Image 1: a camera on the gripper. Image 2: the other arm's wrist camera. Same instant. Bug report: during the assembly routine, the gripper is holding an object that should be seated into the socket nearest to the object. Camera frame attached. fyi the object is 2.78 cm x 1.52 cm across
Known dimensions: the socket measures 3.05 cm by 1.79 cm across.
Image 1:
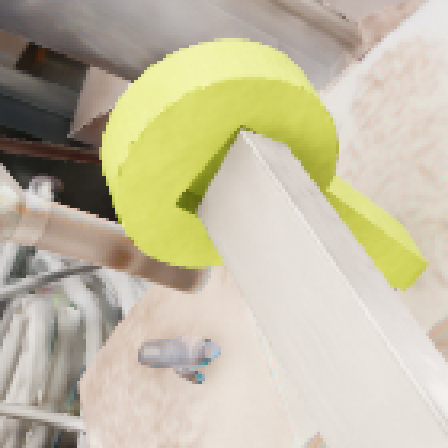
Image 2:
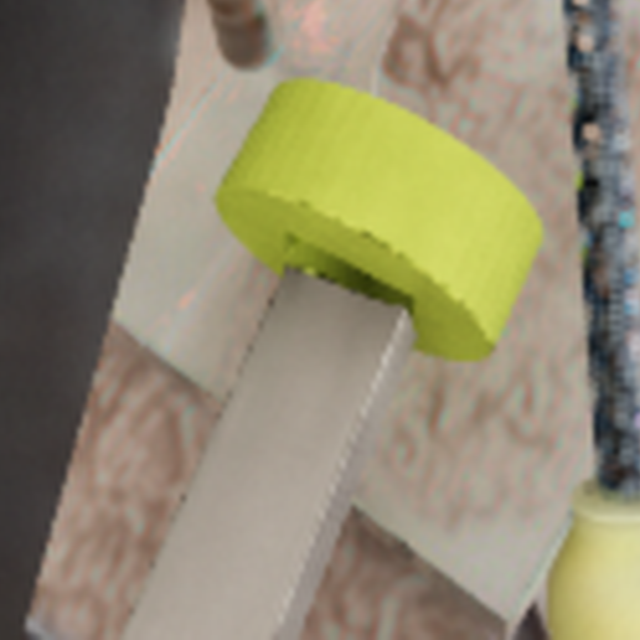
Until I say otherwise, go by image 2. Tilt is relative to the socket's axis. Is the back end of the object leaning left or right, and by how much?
Right, 4°
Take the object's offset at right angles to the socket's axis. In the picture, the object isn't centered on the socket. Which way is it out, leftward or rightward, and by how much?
Rightward, 3 mm
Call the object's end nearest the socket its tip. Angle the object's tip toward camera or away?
toward
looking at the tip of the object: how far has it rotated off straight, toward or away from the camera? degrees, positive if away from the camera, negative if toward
+2°
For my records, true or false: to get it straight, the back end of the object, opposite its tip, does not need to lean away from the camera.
False
